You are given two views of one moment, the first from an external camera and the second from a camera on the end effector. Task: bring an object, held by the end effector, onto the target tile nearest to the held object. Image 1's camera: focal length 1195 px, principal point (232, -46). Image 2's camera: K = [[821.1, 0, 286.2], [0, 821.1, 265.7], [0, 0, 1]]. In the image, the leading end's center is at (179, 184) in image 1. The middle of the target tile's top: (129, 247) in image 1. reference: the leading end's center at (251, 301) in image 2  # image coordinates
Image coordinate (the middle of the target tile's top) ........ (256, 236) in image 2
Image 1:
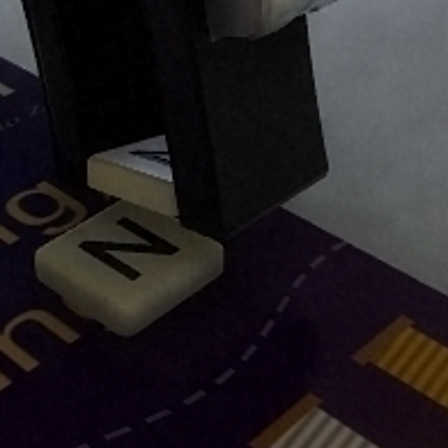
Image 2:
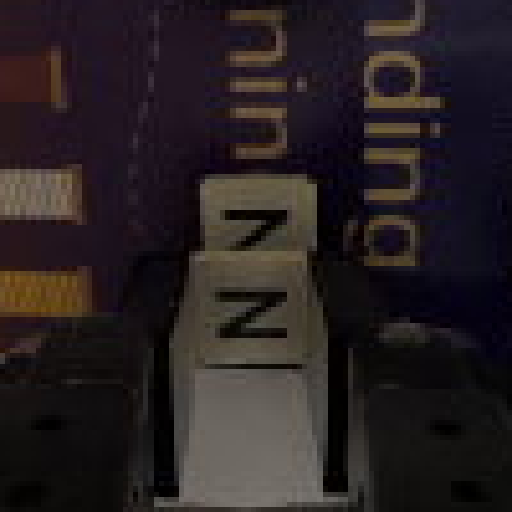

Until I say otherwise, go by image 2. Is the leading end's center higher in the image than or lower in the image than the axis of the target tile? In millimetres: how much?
10 mm lower
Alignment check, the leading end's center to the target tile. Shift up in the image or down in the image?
Up
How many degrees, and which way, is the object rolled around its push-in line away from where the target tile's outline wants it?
3° clockwise.
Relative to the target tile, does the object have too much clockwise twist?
Yes.
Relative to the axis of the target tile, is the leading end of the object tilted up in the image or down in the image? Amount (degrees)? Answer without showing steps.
10 degrees up
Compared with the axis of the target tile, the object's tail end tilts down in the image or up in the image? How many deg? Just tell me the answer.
10 degrees down
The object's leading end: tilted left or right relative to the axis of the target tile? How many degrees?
12 degrees left
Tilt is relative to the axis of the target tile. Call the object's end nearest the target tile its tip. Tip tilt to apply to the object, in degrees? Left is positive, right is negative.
-12°
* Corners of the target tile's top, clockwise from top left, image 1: (28, 250), (132, 188), (229, 244), (124, 315)
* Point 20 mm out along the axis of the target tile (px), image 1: (122, 120)
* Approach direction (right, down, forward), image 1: [0.01, 0.92, 0.40]
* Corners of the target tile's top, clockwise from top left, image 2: (197, 179), (313, 179), (315, 292), (203, 290)
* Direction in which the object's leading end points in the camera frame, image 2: [-0.05, -0.45, 0.89]
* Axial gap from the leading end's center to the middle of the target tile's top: 5 mm
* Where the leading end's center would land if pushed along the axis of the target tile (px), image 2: (257, 291)
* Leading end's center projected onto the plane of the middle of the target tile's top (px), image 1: (180, 215)
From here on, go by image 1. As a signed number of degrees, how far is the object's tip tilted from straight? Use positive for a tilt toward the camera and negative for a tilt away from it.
+15°
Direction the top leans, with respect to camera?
Away from the camera.
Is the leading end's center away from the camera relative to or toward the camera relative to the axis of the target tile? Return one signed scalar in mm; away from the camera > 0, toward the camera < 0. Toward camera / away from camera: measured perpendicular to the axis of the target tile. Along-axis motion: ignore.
6
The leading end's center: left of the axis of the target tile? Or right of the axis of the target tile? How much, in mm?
7 mm right
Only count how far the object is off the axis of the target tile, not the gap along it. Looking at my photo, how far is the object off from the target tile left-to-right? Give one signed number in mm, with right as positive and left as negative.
+7 mm
